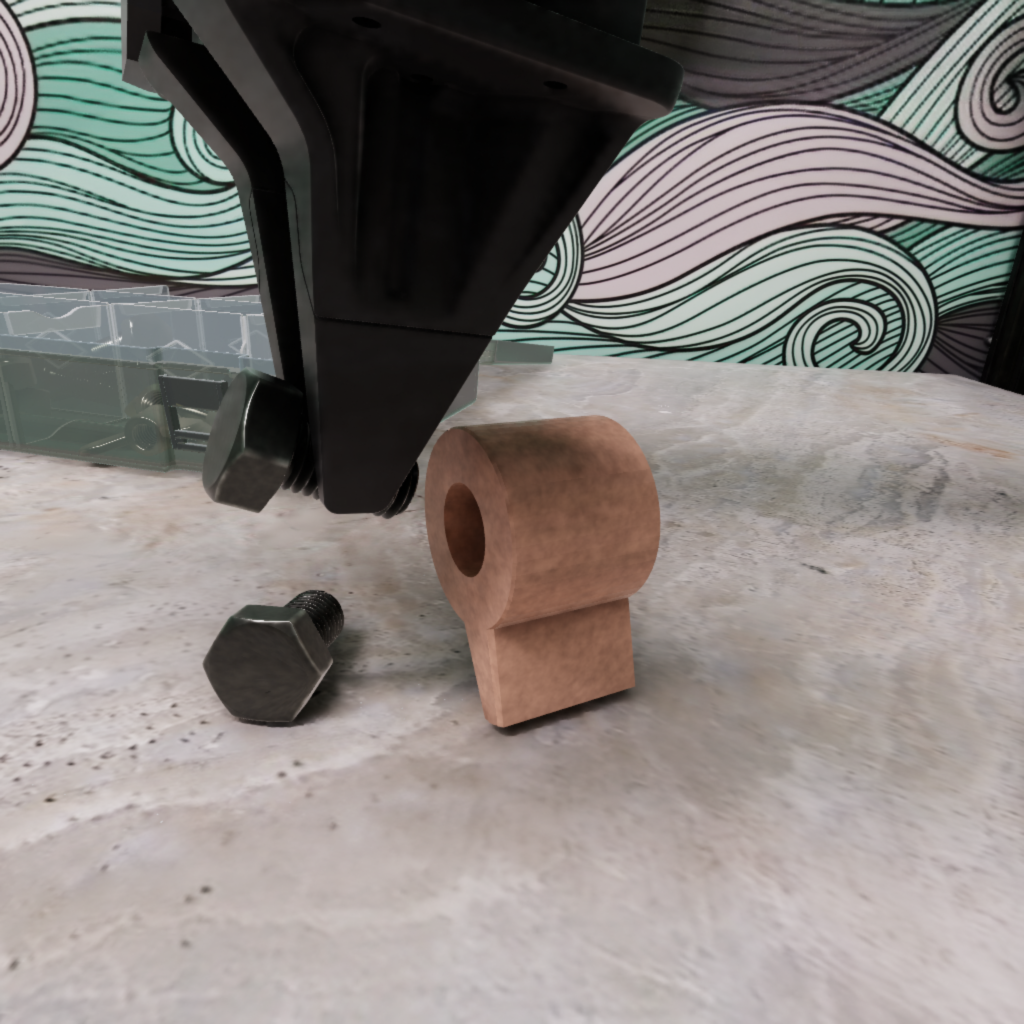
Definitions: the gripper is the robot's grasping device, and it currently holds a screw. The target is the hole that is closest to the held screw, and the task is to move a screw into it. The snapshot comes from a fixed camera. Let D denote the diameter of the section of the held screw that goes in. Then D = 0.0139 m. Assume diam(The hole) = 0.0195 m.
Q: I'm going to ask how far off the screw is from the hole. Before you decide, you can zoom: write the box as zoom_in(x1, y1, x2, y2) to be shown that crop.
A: zoom_in(130, 310, 550, 730)
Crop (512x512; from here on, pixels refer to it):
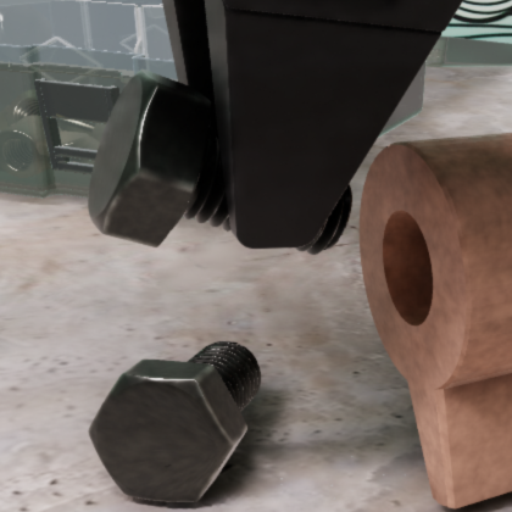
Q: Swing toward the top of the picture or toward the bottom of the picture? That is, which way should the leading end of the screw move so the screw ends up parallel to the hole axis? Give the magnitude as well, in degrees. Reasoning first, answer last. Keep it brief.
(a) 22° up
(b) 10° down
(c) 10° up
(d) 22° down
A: Leading end at [332, 215]
30 mm back along its center line: [142, 155]
If it were straight, that would be at [131, 239]
The difference has a component of 79.9 px toward the top of the picture
At about 7.19 px/mm, that's 79.9 / 7.19 = 11.1 mm
Its back end leans asin(11.1 / 30) = 22° that way, so its leading end points toward the bottom of the picture
Final answer: a
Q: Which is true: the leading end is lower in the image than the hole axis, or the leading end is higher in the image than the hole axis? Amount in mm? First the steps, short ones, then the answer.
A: Leading end at [332, 215], hole at [406, 268]
Gap along the axis ≈ 12.2 mm
Pushed straight in, it lands at [403, 206]
Its miss has a component of 61.4 px toward the top of the picture
Scale that way ≈ 6.05 px/mm
Offset = 61.4 / 6.05 = 10.1 mm
Final answer: 10.1 mm higher
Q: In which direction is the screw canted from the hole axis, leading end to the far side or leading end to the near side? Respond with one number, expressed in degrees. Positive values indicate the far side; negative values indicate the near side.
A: +9
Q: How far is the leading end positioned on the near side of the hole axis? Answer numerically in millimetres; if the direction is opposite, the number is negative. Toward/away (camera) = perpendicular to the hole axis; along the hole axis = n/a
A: +2.2
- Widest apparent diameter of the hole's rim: 117 px
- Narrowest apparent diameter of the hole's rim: 47 px
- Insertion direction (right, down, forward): [0.87, -0.13, 0.47]
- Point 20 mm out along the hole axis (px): [289, 286]
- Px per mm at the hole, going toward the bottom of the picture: 6.0
